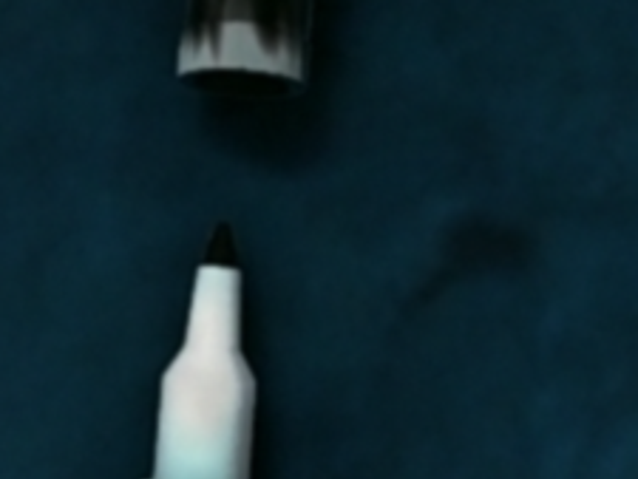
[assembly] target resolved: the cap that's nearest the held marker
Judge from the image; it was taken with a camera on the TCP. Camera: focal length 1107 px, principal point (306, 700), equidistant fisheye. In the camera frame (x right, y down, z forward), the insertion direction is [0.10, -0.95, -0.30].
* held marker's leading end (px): (223, 223)
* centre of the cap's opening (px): (241, 84)
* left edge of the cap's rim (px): (190, 80)
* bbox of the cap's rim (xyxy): [190, 72, 291, 96]
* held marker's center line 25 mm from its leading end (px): (206, 418)
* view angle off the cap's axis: 76.3°
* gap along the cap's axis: 18 mm
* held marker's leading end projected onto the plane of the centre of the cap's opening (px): (237, 88)
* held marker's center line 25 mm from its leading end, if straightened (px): (206, 418)
